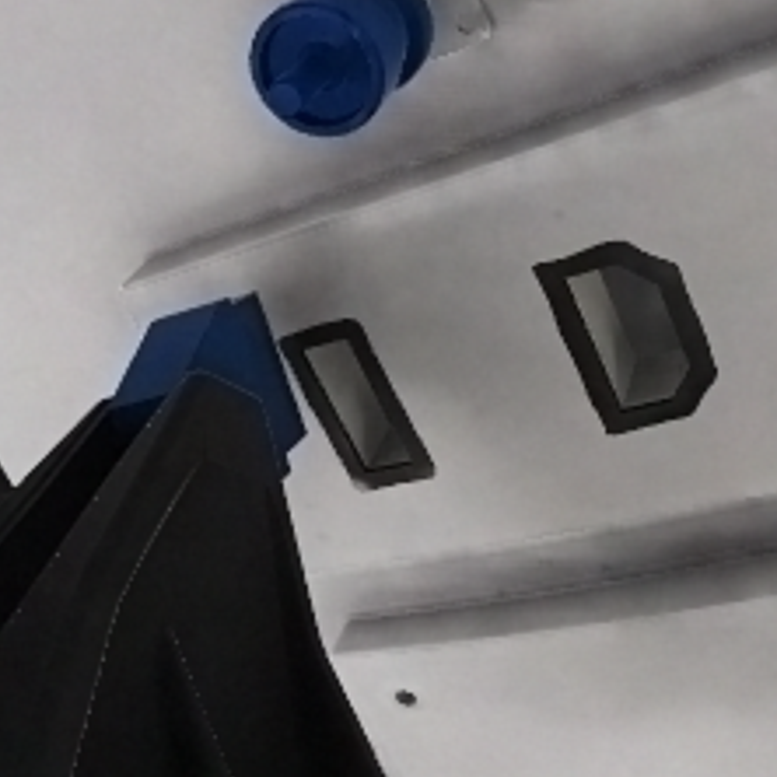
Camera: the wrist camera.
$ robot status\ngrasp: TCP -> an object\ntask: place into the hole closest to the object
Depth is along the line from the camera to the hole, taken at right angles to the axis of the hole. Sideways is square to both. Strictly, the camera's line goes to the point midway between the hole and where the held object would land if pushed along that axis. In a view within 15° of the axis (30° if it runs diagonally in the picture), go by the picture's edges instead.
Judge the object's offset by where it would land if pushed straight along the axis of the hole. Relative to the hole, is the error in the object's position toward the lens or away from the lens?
Toward the lens
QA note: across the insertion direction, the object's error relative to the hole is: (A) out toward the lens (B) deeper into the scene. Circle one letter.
A
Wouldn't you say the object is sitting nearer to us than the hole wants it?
Yes
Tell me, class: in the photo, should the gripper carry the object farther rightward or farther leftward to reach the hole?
It should carry it farther rightward.
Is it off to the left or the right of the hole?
left
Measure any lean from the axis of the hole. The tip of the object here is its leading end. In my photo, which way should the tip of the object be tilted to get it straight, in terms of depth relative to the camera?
Toward the camera
